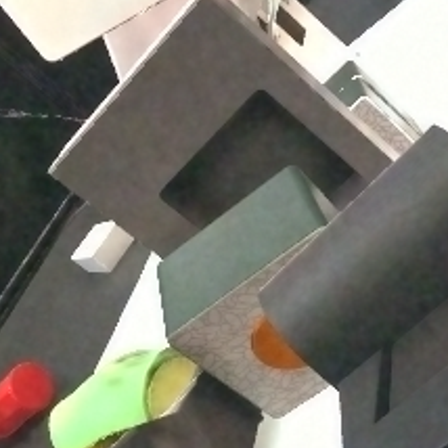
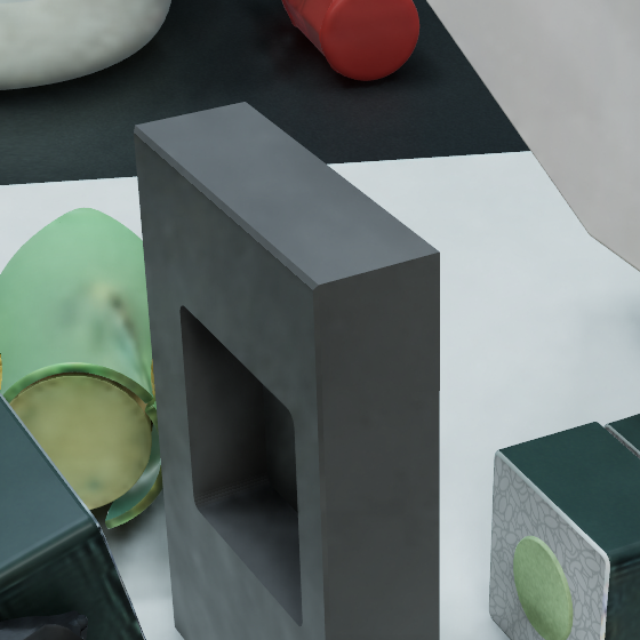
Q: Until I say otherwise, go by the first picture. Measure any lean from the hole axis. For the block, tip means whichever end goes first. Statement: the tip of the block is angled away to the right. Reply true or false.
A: false

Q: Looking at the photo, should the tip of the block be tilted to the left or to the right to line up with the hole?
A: To the right.

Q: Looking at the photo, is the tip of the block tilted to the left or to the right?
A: To the left.

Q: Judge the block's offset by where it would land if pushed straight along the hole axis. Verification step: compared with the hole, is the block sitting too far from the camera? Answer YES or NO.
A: YES

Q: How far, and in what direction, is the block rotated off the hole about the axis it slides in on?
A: 9 degrees clockwise

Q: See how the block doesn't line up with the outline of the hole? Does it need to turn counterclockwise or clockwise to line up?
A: counterclockwise

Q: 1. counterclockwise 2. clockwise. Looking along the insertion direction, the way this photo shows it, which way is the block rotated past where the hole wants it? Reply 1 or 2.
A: 2

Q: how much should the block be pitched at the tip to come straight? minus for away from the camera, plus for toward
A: -11°

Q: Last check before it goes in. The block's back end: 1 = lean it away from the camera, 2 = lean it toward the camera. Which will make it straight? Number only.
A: 2

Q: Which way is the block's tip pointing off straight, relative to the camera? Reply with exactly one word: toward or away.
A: toward
